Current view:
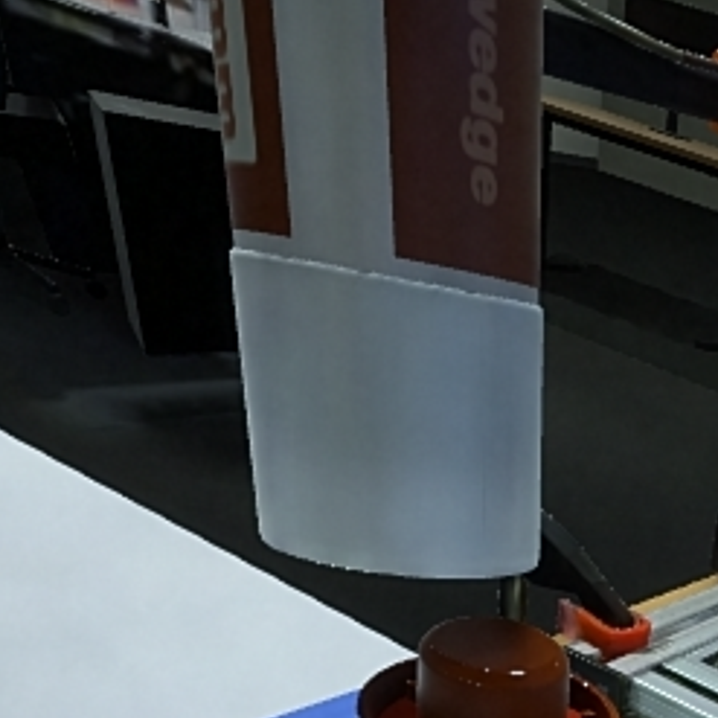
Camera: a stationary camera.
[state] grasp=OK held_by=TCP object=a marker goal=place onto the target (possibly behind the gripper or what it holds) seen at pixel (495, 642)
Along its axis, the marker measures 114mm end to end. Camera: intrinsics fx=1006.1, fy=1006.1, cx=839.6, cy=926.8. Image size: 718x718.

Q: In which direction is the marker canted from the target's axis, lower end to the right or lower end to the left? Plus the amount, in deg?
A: Right, 1°
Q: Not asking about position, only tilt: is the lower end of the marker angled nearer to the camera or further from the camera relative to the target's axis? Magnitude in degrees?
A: Nearer, 11°
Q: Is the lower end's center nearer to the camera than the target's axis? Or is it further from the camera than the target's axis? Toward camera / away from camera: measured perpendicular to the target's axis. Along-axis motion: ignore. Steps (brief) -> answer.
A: Lower end at (406, 550), target at (495, 642)
Gap along the axis ≈ 4.0 mm
Pushed straight on, it lands at (408, 603)
Its miss has a component of 30.7 px further from the camera
Scale that way ≈ 6.06 px/mm
Offset = 30.7 / 6.06 = 5.1 mm
Final answer: Further
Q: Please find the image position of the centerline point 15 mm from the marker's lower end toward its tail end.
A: (395, 306)
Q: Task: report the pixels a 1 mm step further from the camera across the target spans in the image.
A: 6.3
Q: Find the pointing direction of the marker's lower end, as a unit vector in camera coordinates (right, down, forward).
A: [-0.16, 0.87, 0.47]
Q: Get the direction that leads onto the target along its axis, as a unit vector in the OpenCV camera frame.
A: [-0.23, 0.76, 0.61]
